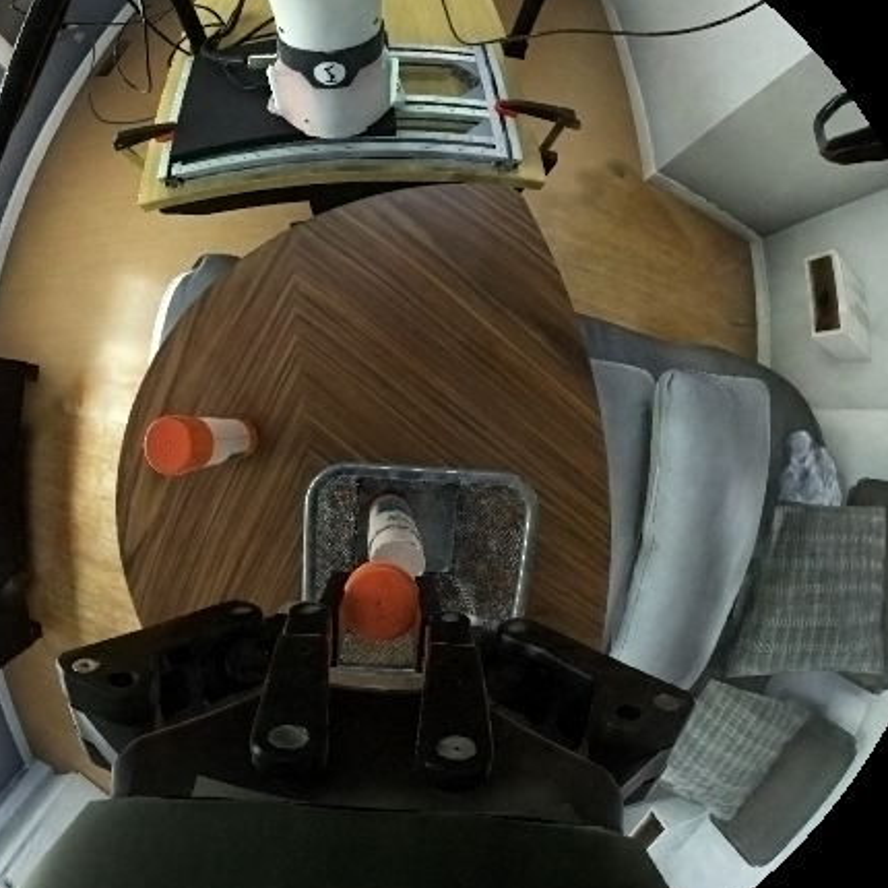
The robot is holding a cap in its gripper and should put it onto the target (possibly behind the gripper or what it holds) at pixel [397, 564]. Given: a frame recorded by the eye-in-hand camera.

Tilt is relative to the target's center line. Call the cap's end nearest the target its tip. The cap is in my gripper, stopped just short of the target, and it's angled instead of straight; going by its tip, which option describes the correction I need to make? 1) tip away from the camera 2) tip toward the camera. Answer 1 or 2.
2
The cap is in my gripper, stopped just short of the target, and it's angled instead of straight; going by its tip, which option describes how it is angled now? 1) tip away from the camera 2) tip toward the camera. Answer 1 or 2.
1
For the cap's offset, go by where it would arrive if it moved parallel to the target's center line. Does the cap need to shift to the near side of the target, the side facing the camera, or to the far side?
near
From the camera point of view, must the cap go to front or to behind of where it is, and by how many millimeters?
To front, 4.6 mm
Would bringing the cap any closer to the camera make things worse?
No
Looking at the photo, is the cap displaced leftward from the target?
Yes
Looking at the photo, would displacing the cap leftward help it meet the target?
No
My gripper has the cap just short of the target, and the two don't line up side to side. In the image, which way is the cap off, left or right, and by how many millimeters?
Left, 8.6 mm
